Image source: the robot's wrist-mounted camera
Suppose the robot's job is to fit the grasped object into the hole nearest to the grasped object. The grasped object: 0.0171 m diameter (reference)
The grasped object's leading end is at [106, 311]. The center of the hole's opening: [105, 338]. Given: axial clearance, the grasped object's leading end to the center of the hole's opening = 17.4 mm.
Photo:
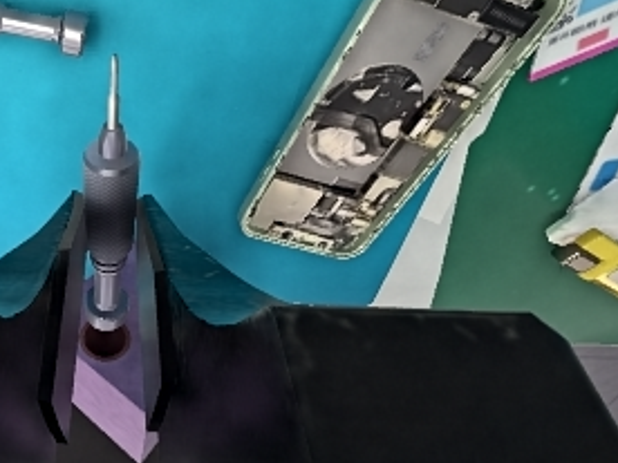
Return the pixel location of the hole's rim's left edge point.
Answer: [83, 336]
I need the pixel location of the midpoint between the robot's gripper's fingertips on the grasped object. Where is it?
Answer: [110, 190]
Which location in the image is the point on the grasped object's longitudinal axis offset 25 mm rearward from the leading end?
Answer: [107, 275]
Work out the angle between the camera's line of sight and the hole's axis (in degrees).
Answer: 35°
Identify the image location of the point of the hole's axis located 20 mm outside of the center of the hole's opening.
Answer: [106, 306]
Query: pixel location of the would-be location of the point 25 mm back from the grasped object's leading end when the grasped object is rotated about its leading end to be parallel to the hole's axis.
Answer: [109, 266]
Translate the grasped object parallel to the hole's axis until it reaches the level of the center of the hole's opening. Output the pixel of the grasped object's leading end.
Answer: [105, 338]
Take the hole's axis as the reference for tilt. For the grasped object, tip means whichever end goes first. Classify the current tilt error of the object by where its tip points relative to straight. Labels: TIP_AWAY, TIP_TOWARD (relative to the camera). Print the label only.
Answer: TIP_AWAY
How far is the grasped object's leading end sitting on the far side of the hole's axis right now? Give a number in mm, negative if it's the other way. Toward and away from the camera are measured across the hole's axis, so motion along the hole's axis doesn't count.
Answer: -0.3
